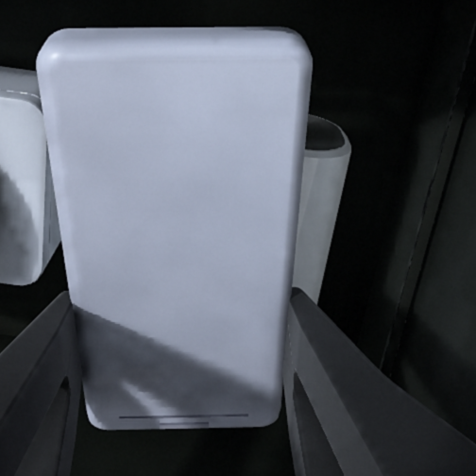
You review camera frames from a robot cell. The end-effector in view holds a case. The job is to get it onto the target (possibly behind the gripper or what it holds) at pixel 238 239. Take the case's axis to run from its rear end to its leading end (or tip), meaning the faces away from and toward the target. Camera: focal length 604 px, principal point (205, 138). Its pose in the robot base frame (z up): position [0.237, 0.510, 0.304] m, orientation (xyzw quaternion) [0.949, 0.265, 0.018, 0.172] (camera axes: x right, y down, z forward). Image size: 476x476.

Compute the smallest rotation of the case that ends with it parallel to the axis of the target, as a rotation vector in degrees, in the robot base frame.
[-6, -9, 0]
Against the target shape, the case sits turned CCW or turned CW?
CCW
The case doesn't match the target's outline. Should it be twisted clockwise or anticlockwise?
clockwise
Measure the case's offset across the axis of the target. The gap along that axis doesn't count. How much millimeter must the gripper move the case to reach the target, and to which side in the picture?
11 mm to the right
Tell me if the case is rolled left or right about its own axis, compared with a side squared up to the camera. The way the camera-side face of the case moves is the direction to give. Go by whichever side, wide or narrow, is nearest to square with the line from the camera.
Left
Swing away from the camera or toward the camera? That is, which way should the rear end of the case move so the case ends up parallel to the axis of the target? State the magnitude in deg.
9° toward
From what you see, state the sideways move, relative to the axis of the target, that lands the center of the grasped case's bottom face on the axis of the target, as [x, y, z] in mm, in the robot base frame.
[12.0, -0.5, 0.0]
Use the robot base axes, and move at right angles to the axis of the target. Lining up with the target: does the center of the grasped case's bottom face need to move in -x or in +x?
+x
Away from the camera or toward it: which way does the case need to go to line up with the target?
away
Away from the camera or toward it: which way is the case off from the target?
toward
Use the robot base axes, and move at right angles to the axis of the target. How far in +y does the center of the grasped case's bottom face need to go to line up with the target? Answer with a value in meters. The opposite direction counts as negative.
0.000
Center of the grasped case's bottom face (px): (180, 250)
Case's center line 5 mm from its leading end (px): (180, 269)
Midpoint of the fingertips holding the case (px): (182, 313)
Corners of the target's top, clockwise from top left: (178, 133), (329, 154), (291, 334), (156, 314)
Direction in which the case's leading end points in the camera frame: [-0.02, -0.49, 0.87]
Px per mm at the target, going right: 4.9
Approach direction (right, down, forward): [0.06, -0.34, 0.94]
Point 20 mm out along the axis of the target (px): (237, 295)
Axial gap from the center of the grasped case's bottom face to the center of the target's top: 0.016 m
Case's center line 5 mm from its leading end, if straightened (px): (177, 265)
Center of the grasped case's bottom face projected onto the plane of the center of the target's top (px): (188, 209)
